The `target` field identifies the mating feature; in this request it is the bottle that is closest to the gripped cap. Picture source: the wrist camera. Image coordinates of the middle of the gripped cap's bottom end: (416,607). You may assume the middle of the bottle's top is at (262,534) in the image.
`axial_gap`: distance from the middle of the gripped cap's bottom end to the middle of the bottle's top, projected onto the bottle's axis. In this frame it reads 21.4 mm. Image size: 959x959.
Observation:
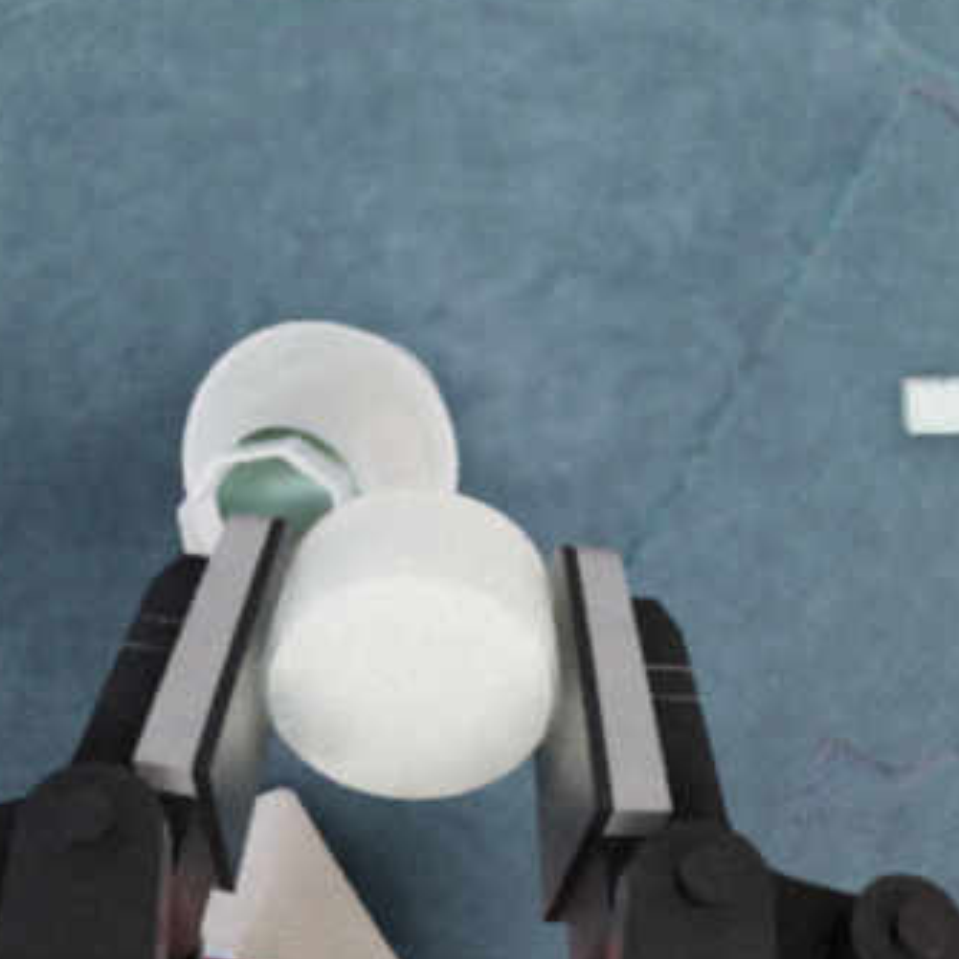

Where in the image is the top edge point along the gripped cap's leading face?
(414,487)

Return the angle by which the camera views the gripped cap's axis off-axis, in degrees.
36°

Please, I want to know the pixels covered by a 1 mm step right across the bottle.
6.8

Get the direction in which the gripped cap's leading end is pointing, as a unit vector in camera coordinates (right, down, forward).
[0.04, -0.48, 0.88]

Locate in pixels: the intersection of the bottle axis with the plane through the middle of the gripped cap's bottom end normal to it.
(227,573)

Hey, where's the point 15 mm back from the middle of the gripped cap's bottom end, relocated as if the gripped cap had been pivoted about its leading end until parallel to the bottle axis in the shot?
(413,653)

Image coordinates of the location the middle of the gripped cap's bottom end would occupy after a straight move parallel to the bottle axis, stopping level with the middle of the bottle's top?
(418,562)

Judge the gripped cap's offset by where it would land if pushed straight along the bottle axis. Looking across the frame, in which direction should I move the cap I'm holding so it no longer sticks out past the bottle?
To the left.

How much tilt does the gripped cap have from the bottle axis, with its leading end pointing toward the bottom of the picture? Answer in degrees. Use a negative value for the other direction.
-18

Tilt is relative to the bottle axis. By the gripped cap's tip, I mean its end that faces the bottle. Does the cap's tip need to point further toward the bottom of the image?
Yes

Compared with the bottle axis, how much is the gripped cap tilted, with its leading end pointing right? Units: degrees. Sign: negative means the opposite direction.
2

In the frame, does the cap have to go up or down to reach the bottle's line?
It has to go up in the frame.

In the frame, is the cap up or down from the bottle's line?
It's down from the line in the frame.
